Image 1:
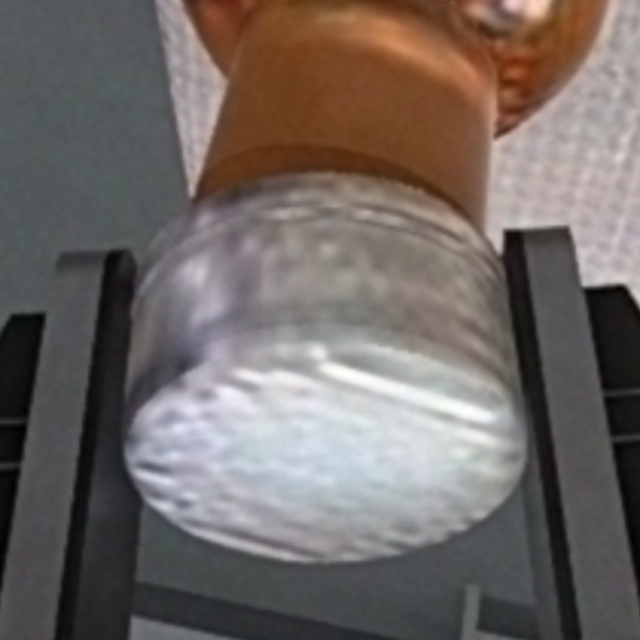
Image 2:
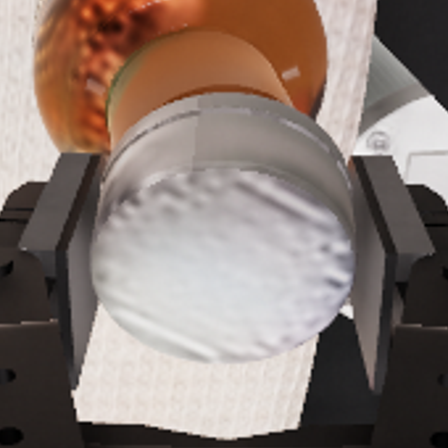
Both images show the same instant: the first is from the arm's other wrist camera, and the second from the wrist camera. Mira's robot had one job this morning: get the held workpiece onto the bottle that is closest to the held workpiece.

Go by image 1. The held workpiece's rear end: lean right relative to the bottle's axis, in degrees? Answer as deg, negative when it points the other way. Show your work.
Leading end at [322, 297]
10 mm back along its center line: [321, 381]
If it were straight, that would be at [302, 385]
The difference has a component of 17.2 px right
At about 9.72 px/mm, that's 17.2 / 9.72 = 1.8 mm
Its rear end leans asin(1.8 / 10) = 10° that way, so its leading end points left
=> 10

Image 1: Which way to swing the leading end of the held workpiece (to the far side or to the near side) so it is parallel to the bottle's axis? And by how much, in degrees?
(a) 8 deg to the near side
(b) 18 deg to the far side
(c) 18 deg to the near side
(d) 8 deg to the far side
a

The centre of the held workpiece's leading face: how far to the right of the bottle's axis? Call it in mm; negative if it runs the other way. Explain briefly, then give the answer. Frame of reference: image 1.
Leading end at [322, 297], bottle at [335, 235]
Gap along the axis ≈ 7.7 mm
Pushed straight on, it lands at [335, 235]
Its miss has a component of 0.1 px right
Scale that way ≈ 8.74 px/mm
Offset = 0.1 / 8.74 = 0.0 mm
=> 0.0
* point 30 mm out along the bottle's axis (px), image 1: [275, 509]
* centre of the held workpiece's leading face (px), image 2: [226, 199]
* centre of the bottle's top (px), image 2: [217, 176]
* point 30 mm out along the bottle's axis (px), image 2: [258, 277]
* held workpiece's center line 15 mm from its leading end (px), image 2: [226, 259]
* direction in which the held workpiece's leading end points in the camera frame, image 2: [0.01, -0.43, 0.90]
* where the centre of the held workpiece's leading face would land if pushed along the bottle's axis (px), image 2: [217, 176]

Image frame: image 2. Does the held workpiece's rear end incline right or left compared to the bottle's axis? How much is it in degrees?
left, 13 deg

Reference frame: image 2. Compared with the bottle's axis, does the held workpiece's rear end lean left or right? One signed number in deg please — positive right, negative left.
-13

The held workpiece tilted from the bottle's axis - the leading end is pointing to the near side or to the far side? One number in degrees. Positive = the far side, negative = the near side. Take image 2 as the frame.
-2
